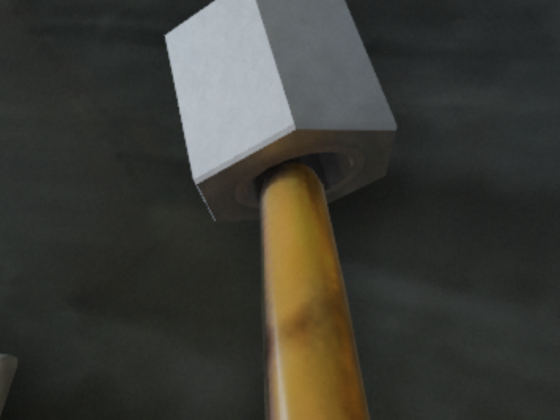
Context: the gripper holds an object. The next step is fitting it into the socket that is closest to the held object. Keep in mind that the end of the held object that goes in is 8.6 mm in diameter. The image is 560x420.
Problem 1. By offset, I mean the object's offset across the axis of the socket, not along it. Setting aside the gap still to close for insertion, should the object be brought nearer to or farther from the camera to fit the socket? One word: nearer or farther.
farther
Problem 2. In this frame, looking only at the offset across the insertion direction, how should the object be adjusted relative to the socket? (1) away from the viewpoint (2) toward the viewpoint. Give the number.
1
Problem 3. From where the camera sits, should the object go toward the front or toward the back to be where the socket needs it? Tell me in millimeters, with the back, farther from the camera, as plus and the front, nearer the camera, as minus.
+4.0 mm
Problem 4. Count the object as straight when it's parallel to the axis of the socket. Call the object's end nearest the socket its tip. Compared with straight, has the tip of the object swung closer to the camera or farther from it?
farther
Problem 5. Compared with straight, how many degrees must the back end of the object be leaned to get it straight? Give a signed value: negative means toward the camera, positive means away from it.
+19°
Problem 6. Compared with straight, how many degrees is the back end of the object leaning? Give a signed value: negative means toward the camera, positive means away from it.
-19°
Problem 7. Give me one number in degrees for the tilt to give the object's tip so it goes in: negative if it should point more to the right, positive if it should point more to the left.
+7°
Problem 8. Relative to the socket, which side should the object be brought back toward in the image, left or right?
Right
